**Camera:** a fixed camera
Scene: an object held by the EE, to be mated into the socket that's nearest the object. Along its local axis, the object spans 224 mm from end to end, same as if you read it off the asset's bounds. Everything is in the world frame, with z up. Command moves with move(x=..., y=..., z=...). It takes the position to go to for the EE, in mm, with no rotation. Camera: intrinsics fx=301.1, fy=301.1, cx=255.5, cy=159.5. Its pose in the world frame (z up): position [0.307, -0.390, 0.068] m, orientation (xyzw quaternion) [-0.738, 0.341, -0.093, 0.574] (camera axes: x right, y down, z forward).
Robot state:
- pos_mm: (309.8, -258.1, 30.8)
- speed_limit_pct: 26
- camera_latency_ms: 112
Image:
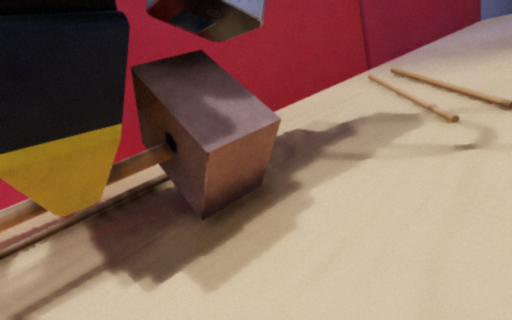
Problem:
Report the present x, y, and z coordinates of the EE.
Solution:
(309.8, -258.1, 30.8)
